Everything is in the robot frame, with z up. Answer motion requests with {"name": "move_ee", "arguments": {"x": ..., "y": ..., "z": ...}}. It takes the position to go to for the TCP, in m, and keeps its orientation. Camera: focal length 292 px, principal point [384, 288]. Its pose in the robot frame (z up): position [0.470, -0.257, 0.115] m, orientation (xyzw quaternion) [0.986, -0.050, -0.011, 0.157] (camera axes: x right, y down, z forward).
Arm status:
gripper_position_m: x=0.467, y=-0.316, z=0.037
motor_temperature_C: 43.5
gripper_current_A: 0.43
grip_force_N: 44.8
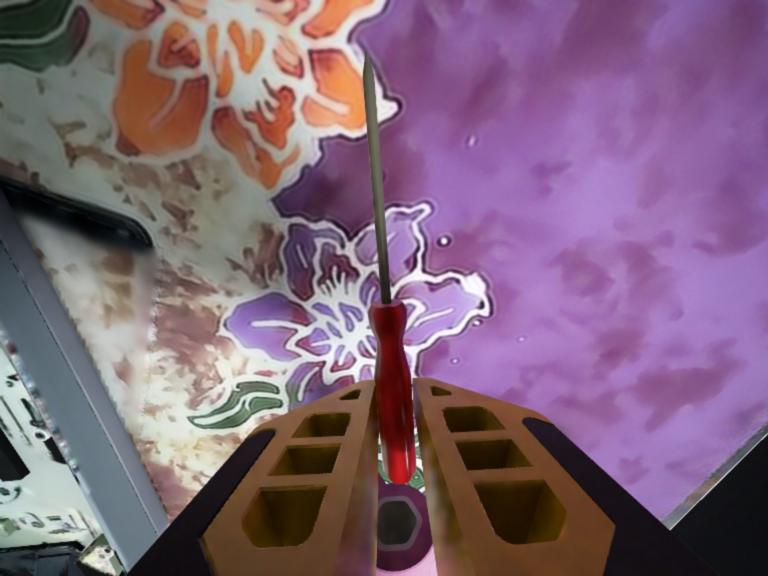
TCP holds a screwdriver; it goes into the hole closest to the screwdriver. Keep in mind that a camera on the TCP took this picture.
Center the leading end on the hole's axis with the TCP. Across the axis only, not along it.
{"name": "move_ee", "arguments": {"x": 0.464, "y": -0.316, "z": 0.039}}
